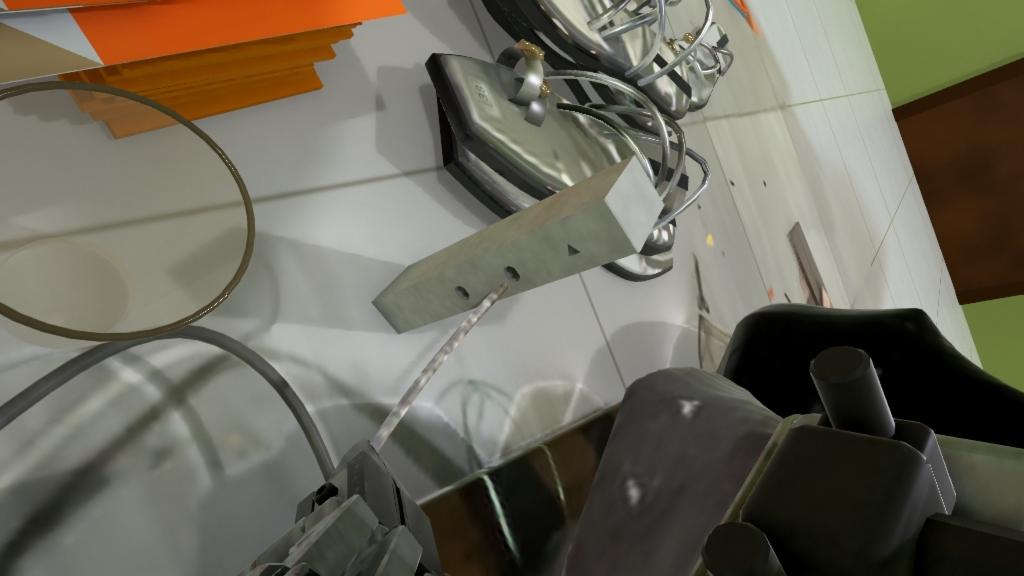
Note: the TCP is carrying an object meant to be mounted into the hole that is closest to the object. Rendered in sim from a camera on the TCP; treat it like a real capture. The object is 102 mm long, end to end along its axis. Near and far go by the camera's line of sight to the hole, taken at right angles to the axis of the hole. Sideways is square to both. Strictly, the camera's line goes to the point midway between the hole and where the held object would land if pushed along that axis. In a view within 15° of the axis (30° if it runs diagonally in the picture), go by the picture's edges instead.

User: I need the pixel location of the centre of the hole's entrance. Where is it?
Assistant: [511, 274]
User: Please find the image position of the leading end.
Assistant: [504, 285]
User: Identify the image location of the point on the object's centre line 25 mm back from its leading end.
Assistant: [474, 324]
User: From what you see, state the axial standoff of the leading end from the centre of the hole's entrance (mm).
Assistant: 5.0
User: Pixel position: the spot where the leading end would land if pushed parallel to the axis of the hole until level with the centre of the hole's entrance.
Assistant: [509, 278]
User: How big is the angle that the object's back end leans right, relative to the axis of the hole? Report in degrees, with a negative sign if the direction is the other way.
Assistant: 0
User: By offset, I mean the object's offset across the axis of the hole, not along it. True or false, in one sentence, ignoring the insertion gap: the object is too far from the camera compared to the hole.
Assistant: True, it is too far from the camera.
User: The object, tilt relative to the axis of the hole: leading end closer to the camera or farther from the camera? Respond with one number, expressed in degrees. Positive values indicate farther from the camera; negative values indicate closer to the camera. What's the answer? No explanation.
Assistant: -1
